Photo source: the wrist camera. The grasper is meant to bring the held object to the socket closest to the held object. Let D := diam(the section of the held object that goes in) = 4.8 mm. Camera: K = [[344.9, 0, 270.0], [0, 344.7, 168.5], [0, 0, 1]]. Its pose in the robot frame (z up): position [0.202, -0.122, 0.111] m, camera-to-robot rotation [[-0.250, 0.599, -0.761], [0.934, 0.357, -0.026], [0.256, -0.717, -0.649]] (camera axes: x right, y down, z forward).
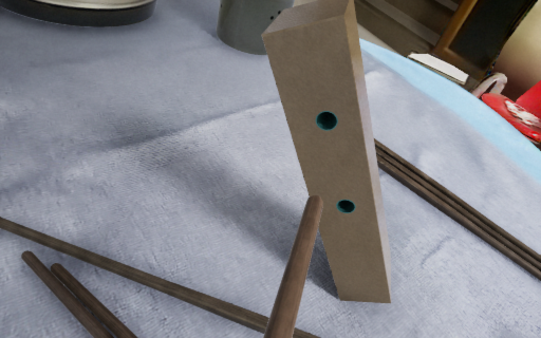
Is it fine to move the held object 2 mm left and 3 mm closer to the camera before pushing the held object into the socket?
Not yet. Tilt the held object's back end 3 degrees farther from the camera, pivoting on its leading end. Then make that move, and slide it straight in.
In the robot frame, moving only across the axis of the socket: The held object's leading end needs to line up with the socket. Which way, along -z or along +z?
+z
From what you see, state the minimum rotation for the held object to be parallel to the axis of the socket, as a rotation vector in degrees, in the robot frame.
[0, 3, 2]
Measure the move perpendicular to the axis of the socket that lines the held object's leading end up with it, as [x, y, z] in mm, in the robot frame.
[0.0, -2.9, 2.4]
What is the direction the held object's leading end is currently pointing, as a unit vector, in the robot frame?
[-1.00, 0.04, -0.05]
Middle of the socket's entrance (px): (326, 120)
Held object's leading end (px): (316, 199)
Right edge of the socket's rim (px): (336, 123)
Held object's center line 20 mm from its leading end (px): (300, 254)
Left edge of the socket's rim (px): (316, 118)
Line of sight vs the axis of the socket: 30 degrees
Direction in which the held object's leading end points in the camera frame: [0.28, -0.55, 0.79]
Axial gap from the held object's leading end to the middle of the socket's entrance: 37 mm
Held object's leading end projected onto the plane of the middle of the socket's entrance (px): (331, 129)
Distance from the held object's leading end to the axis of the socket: 4 mm
